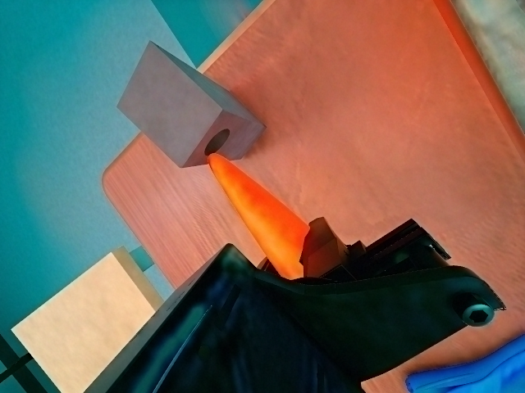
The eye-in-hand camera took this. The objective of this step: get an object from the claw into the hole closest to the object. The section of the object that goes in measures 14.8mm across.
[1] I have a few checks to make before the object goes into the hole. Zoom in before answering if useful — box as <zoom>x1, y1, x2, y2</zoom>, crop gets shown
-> <zoom>140, 60, 300, 220</zoom>
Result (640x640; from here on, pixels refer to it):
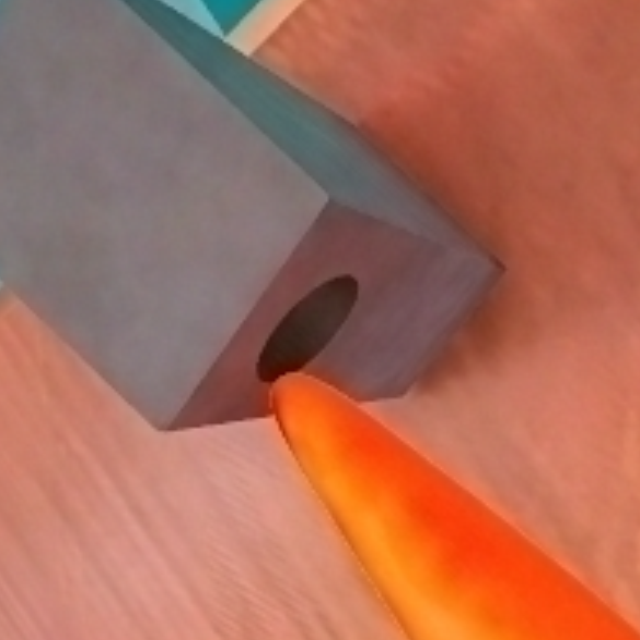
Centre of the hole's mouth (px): (308, 330)
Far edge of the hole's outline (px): (324, 348)
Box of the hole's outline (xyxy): [256, 275, 358, 382]
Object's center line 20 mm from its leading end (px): (379, 491)
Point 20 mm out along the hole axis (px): (416, 432)
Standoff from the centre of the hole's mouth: 2 mm
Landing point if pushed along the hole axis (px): (268, 368)
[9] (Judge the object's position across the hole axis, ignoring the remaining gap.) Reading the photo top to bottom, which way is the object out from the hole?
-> Toward the bottom
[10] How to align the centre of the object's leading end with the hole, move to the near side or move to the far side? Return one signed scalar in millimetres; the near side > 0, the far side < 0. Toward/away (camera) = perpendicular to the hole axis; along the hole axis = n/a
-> -1
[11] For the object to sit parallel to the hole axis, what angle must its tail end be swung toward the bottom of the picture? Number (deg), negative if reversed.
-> -4.5
